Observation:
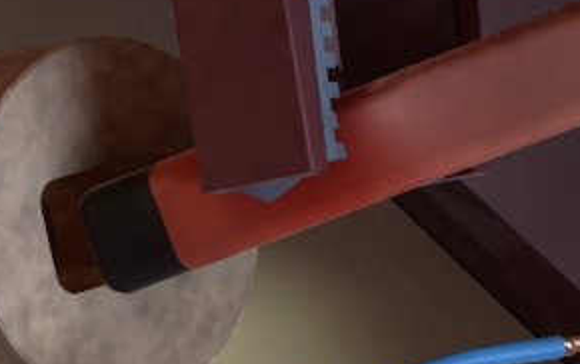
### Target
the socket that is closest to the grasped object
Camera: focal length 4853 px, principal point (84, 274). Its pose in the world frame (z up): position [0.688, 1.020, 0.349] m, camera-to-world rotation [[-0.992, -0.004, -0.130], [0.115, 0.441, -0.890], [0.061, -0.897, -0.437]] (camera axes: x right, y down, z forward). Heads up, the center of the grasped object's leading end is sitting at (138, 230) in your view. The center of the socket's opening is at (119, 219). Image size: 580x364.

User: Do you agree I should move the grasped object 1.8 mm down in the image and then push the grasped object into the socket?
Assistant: Not yet. That move goes the wrong way. Swing the grasped object's tail end 12° down in the image and 10° toward the camera, pivoting on its leading end. Shift the grasped object 1.8 mm up in the image. Then slide it straight in.
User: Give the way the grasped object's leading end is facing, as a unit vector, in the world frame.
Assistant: [0.61, -0.54, -0.57]
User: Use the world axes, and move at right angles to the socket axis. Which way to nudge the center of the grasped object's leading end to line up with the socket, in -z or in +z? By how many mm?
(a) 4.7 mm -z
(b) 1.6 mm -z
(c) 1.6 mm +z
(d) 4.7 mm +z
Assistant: c
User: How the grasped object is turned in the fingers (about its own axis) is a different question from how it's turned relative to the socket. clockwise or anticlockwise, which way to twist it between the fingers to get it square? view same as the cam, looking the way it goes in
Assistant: clockwise
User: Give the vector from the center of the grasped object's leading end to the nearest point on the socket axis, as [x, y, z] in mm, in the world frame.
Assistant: [0.4, -0.6, 1.6]
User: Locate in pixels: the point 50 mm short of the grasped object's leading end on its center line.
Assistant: (408, 126)
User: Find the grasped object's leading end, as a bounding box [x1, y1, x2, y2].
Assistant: [66, 163, 208, 299]
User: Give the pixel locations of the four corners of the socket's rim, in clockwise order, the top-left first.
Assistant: (35, 184), (176, 142), (201, 254), (61, 298)
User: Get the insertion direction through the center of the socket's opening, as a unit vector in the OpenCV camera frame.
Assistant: [-0.61, 0.05, 0.79]
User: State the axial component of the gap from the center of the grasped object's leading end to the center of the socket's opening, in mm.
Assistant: 3.6 mm
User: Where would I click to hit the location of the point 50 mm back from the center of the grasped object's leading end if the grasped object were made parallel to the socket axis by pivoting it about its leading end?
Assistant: (376, 209)
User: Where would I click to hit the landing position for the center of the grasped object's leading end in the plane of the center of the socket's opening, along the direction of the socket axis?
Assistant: (122, 232)
